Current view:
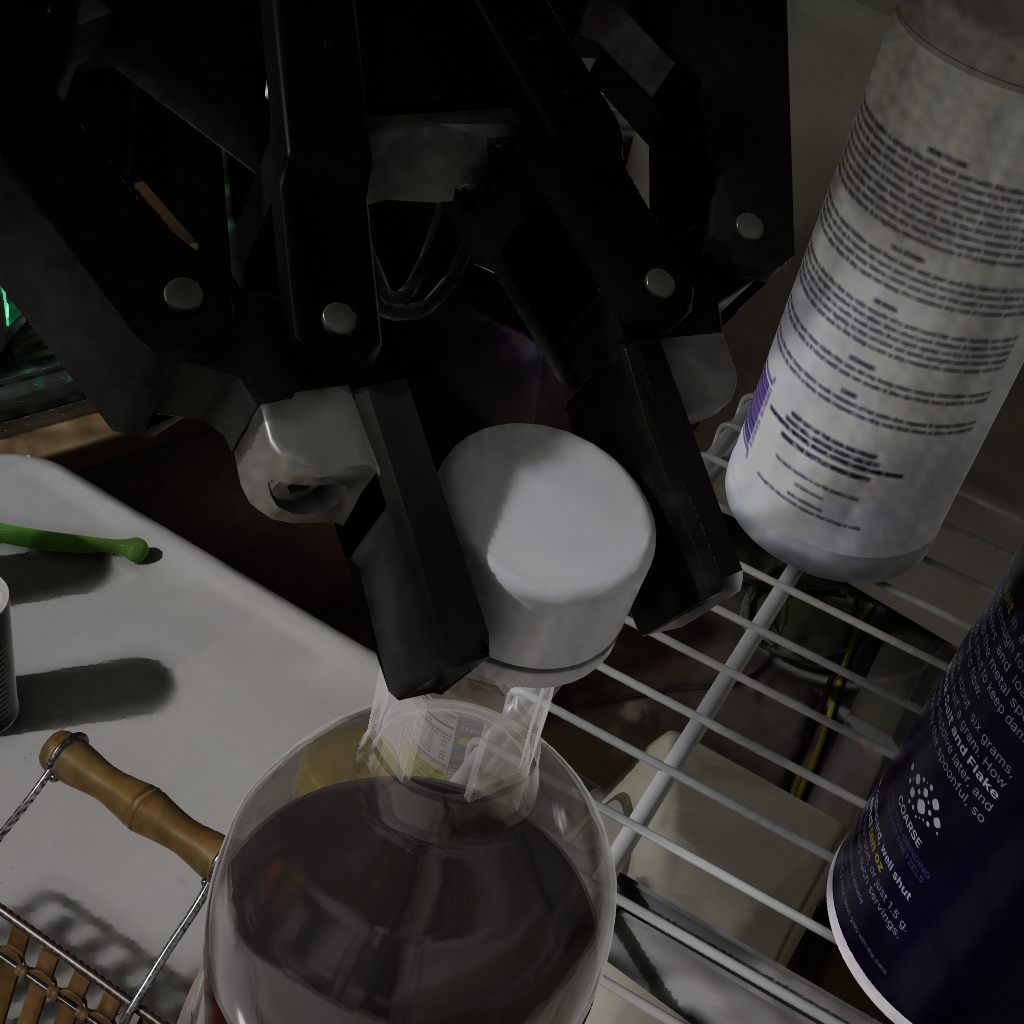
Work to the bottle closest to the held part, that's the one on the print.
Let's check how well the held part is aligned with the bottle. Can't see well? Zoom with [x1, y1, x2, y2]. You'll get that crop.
[280, 390, 710, 820]
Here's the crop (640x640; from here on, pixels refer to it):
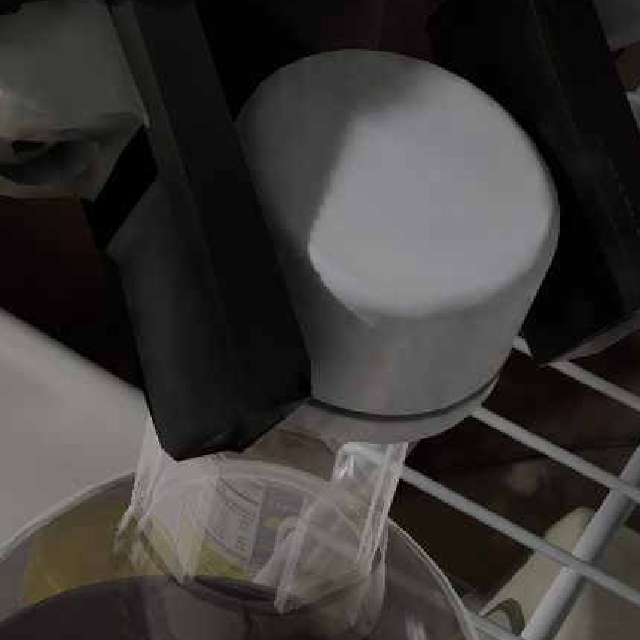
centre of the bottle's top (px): (287, 394)
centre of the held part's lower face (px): (346, 304)
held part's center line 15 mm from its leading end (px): (389, 206)
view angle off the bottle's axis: 43°
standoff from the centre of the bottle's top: 9.9 mm
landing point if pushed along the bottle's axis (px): (328, 373)
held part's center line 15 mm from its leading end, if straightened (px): (376, 189)
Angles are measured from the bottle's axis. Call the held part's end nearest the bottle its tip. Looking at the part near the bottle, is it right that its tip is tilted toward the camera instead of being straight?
No
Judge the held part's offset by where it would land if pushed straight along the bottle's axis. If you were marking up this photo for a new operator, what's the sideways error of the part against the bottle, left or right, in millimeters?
Right, 3.4 mm
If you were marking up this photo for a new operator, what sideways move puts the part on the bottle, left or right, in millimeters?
Left, 3.4 mm
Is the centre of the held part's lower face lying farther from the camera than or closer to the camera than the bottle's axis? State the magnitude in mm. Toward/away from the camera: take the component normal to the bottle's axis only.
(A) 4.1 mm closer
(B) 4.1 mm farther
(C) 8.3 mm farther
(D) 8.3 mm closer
B
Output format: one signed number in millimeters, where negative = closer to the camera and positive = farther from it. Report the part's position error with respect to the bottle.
4.1
